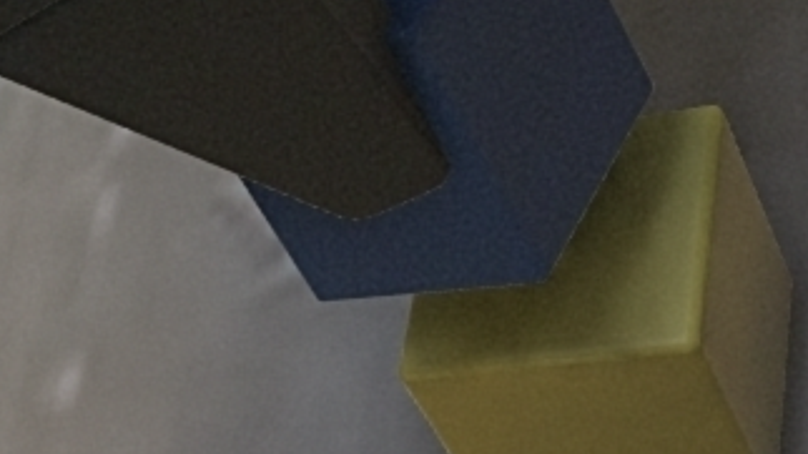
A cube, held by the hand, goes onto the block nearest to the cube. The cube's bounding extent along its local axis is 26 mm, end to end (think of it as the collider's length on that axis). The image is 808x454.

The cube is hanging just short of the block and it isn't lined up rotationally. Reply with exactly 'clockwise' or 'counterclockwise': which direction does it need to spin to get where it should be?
counterclockwise

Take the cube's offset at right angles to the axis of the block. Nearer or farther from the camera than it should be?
farther

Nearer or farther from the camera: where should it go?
nearer

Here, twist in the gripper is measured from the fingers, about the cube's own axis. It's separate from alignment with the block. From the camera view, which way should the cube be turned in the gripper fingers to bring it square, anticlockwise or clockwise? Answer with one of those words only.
anticlockwise

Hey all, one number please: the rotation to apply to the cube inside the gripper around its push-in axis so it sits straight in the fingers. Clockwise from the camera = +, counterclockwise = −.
-13°

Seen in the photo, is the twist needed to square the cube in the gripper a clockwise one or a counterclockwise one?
It's a counterclockwise twist.

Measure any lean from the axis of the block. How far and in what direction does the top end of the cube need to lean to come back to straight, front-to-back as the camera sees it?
15° toward the camera

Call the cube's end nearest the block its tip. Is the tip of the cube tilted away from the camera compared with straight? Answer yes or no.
no

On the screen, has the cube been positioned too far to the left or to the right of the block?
It has been positioned too far to the left.

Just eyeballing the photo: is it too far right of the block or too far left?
It's too far left.

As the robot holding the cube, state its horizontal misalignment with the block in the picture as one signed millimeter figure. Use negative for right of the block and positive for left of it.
+3.8 mm
